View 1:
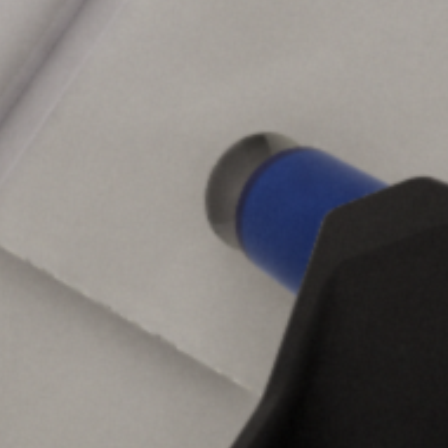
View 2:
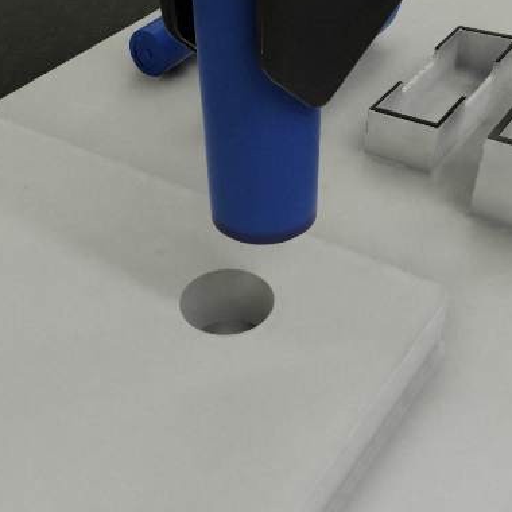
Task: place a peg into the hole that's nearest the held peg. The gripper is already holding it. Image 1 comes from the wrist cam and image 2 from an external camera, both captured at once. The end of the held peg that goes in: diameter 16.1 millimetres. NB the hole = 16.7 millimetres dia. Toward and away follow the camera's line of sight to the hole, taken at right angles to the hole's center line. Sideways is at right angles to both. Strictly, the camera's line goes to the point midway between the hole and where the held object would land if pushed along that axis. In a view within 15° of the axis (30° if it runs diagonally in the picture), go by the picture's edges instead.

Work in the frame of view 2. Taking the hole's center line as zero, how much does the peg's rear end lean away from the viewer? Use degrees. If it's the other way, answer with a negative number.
1

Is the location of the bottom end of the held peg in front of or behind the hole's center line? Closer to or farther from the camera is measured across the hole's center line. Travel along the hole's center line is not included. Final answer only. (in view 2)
in front

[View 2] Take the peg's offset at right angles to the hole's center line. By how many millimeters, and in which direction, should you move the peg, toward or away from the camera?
4.4 mm away from the camera
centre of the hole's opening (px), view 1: (262, 192)
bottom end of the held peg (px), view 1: (293, 210)
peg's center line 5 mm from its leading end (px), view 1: (314, 223)
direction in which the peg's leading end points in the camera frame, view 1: [-0.47, -0.22, 0.86]
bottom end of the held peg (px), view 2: (263, 214)
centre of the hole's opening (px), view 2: (226, 300)
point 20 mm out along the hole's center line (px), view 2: (219, 209)
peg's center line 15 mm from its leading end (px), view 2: (261, 124)
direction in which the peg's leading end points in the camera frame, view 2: [0.07, 0.73, 0.68]
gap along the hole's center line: 21.8 mm
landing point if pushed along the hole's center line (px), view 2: (266, 315)
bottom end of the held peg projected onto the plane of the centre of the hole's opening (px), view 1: (217, 167)

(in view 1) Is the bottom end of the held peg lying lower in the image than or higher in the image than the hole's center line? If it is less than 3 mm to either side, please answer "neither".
neither
